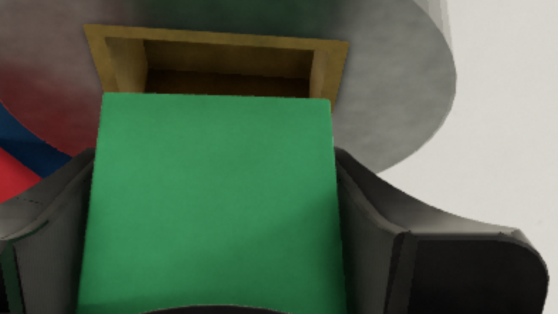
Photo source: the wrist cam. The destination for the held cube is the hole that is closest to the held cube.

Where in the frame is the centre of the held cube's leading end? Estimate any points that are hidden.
(216, 147)
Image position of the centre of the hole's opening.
(219, 104)
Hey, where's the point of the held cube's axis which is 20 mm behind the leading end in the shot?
(214, 222)
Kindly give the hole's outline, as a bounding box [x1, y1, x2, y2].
[103, 36, 329, 156]
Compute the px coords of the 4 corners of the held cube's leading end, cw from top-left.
(102, 89), (330, 97), (300, 191), (126, 187)
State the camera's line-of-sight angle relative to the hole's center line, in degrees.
58.2
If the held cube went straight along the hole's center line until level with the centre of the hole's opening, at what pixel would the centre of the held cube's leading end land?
(220, 103)
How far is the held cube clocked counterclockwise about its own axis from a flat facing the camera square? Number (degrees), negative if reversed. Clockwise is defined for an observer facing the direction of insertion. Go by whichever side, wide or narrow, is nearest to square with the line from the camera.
-0.4
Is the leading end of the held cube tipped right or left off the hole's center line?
left
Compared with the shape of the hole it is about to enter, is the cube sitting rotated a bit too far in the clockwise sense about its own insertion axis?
Yes
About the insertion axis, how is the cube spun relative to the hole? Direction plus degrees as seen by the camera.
CW 2.7°
